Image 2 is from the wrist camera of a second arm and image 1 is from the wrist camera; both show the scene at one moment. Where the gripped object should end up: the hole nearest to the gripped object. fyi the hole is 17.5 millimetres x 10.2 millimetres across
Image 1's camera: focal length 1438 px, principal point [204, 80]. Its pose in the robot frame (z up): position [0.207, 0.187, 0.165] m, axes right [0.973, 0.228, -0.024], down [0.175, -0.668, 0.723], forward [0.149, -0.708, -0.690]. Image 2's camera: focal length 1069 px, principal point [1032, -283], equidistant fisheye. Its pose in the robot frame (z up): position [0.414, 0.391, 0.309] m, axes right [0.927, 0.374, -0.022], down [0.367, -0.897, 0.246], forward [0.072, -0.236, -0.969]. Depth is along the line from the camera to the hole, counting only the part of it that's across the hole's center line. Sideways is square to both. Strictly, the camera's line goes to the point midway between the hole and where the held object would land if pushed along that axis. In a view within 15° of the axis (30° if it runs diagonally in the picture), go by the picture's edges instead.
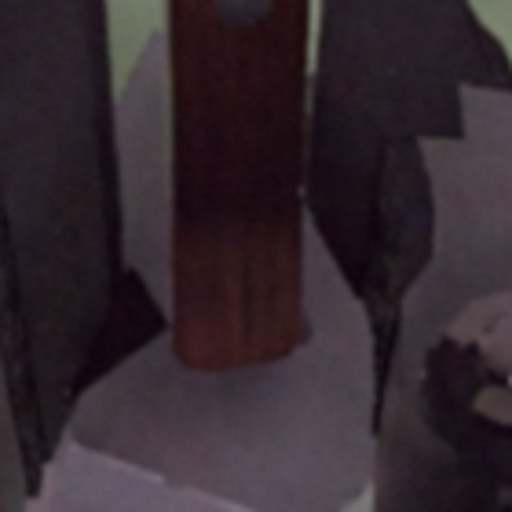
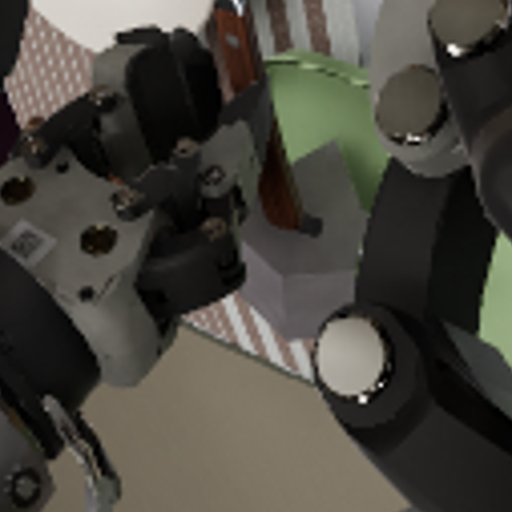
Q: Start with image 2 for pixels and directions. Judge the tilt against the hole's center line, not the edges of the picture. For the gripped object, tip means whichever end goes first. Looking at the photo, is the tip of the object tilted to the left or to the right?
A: To the right.
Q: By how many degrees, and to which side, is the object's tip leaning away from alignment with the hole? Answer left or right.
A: 11 degrees, right
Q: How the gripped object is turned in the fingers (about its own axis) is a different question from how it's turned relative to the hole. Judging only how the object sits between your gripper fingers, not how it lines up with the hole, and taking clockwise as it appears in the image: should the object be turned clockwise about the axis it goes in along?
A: Yes
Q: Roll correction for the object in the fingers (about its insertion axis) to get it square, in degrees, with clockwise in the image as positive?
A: 9°
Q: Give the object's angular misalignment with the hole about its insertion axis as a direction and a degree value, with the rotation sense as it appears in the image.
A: clockwise 7 deg
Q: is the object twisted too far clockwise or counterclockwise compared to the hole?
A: clockwise
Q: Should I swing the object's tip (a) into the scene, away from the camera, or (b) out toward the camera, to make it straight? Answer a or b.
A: a
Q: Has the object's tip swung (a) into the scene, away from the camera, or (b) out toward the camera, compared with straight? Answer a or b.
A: b
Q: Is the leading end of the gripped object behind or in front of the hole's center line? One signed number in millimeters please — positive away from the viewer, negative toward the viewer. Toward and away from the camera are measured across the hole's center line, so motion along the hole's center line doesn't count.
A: -4.5
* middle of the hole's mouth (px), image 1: [244, 317]
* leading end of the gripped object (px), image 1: [233, 343]
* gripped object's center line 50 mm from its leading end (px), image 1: [234, 62]
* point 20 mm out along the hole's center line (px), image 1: [285, 226]
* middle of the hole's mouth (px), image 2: [301, 222]
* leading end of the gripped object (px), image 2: [287, 223]
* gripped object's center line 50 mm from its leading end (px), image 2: [259, 122]
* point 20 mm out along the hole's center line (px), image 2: [300, 189]
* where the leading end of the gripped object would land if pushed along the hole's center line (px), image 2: [287, 230]
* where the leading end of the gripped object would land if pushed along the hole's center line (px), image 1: [225, 361]
